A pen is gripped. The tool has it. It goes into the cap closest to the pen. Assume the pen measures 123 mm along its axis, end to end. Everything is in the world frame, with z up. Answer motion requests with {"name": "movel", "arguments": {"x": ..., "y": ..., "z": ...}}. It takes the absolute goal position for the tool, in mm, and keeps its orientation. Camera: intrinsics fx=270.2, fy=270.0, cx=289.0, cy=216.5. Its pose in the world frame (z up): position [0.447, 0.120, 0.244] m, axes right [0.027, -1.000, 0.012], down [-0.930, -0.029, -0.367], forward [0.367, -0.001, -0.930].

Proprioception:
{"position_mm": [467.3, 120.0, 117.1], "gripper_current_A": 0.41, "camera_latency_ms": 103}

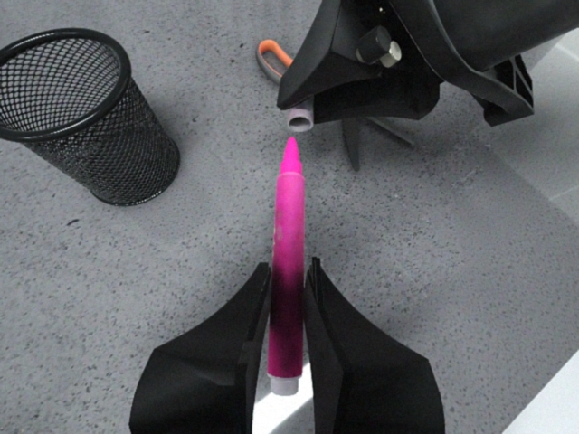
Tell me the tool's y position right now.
120.0
